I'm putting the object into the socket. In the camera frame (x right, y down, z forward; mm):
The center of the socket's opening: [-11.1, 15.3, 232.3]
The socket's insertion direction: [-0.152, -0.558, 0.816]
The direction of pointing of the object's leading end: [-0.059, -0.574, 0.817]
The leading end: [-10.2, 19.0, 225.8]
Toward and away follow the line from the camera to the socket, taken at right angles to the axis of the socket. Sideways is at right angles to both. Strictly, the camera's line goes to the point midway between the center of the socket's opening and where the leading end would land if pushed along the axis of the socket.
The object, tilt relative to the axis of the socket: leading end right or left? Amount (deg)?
5 degrees right
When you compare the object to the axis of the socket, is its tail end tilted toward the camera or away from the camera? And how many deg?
0 degrees
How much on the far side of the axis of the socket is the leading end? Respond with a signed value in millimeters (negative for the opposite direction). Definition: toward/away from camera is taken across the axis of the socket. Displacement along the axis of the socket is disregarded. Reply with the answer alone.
-0.6
